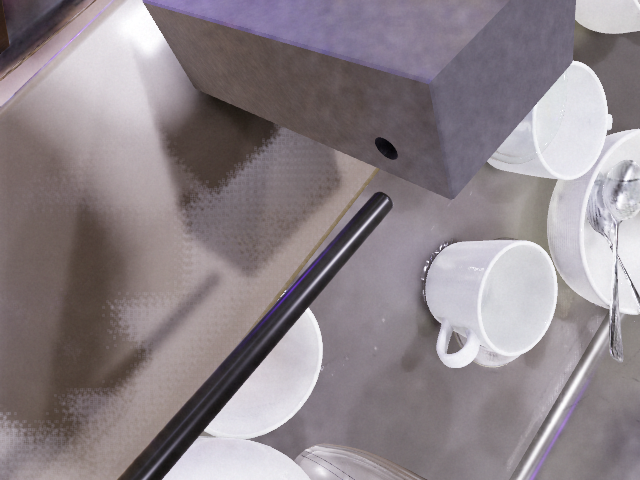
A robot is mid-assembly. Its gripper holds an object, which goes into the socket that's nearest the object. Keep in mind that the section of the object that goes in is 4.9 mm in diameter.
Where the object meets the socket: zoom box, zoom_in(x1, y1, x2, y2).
zoom_in(280, 90, 480, 290)
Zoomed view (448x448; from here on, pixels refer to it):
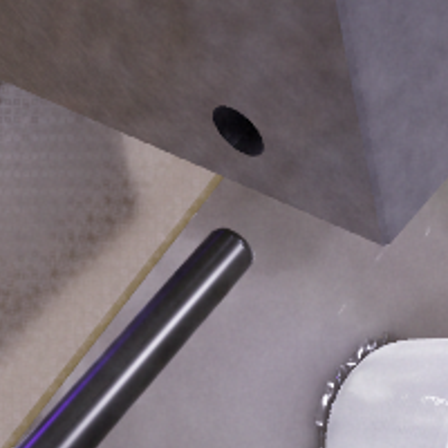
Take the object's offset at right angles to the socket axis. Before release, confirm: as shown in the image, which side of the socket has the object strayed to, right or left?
Right
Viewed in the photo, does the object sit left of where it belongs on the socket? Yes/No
No
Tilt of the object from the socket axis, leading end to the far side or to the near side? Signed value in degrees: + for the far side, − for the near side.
-1
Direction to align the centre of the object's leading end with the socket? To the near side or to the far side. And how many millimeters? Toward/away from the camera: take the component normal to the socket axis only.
0.0 mm
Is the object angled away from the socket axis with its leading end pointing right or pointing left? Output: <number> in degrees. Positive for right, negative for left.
-1
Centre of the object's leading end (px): (237, 241)
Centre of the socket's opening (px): (237, 131)
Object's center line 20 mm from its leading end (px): (88, 412)
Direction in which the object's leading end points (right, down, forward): [0.64, -0.72, 0.26]
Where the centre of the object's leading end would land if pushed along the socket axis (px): (292, 182)
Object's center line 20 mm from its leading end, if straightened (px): (84, 408)
